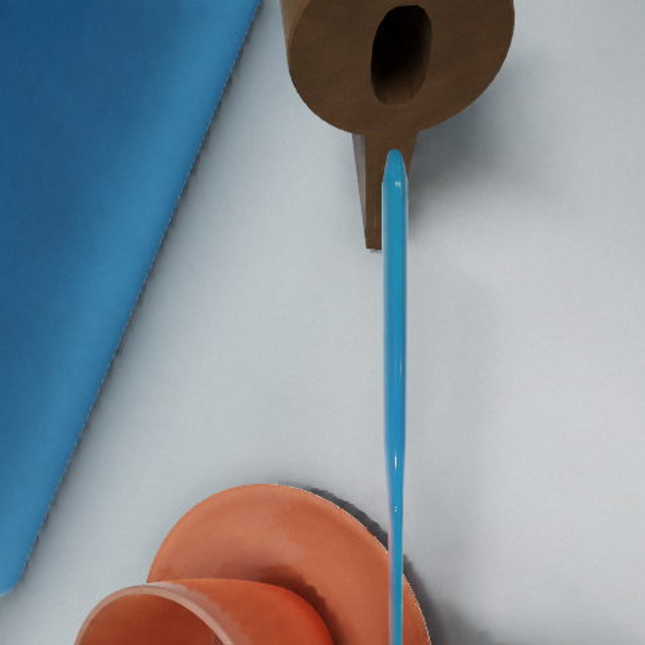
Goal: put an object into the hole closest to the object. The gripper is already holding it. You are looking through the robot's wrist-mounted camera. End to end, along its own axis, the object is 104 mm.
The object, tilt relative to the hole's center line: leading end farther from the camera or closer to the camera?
Closer
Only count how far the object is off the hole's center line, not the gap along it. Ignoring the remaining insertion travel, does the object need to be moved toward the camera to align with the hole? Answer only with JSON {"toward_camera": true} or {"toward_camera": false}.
{"toward_camera": true}
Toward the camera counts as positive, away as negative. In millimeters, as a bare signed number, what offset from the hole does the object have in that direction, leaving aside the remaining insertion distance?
-4.1
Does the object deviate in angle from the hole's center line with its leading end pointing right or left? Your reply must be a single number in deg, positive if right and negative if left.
8.0
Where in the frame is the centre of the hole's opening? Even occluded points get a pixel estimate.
(400, 60)
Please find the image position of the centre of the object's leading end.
(394, 154)
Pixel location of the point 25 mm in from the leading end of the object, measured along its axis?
(394, 325)
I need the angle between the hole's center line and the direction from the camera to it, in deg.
51.7
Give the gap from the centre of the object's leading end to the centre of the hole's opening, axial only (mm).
10.3
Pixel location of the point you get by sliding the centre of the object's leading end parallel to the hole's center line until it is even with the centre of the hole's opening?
(385, 86)
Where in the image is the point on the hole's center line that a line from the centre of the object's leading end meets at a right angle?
(409, 132)
